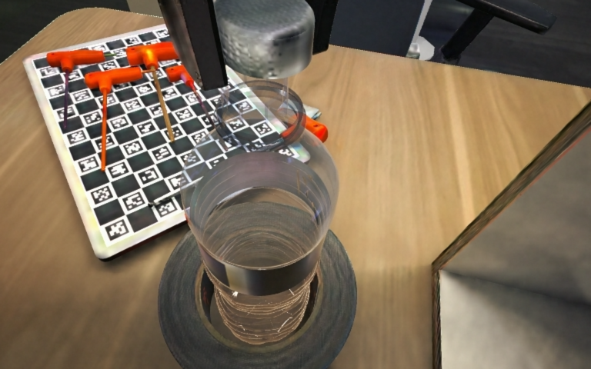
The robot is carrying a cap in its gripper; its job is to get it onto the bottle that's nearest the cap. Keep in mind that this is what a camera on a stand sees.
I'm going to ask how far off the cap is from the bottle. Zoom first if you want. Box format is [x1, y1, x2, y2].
[180, 0, 340, 160]
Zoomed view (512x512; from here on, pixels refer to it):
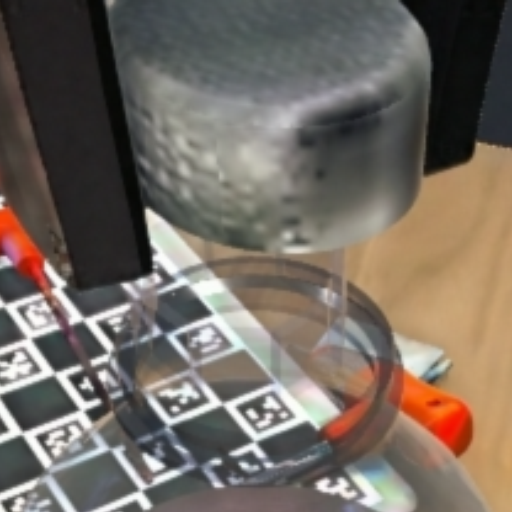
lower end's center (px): [272, 157]
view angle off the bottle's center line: 53°
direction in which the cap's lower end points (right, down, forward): [-0.09, 0.57, 0.81]
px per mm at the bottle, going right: 10.8
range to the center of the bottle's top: 10.5 cm
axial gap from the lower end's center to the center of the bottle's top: 10 mm
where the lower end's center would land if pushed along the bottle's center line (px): [273, 256]

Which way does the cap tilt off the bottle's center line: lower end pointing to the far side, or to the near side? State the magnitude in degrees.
far side, 1°

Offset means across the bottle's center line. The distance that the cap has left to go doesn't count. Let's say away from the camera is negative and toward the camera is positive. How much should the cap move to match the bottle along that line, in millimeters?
+1 mm
